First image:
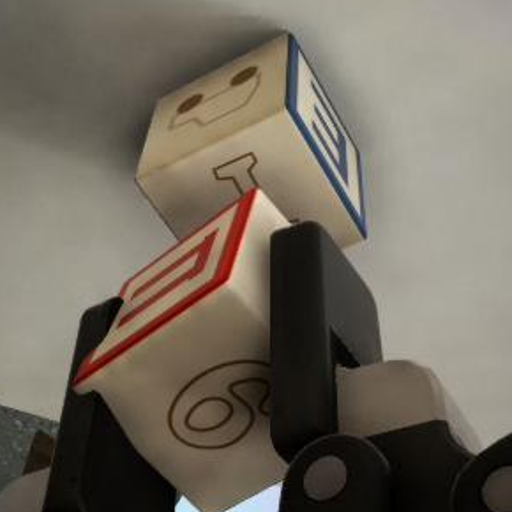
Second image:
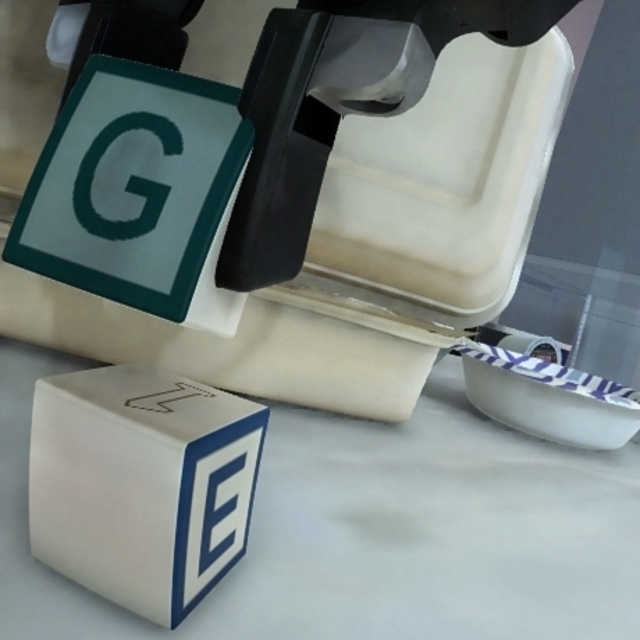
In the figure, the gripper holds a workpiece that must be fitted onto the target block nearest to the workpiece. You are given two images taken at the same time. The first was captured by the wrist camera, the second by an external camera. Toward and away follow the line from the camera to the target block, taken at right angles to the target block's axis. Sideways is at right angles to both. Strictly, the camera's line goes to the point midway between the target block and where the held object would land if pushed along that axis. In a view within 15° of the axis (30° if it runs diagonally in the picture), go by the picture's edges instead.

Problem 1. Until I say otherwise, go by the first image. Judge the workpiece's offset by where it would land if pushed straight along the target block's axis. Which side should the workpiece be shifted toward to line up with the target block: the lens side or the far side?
the lens side
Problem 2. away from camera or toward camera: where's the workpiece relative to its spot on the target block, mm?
away from camera, 8.8 mm
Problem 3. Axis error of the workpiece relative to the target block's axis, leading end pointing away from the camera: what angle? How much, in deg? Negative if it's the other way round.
8
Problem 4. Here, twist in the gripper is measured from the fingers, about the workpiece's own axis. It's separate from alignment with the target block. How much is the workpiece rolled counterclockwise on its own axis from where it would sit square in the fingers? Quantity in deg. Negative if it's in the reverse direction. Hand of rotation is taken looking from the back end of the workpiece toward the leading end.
13
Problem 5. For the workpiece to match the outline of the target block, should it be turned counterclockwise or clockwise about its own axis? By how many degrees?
clockwise, 12 degrees
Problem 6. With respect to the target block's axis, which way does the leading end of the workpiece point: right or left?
right
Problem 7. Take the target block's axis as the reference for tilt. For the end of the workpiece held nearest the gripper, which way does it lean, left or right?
left
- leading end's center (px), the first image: (246, 299)
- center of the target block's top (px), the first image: (251, 211)
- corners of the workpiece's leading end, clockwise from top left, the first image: (122, 282), (256, 182), (374, 317), (236, 401)
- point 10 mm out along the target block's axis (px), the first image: (248, 245)
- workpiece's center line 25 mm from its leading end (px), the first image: (222, 389)
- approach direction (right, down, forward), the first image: [0.10, -0.61, 0.79]
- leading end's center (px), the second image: (125, 304)
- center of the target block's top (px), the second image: (158, 393)
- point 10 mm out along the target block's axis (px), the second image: (170, 331)
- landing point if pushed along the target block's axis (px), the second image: (109, 391)
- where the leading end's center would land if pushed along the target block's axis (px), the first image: (250, 252)
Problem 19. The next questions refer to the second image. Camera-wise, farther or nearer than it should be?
Nearer
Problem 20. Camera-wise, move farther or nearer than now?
Farther
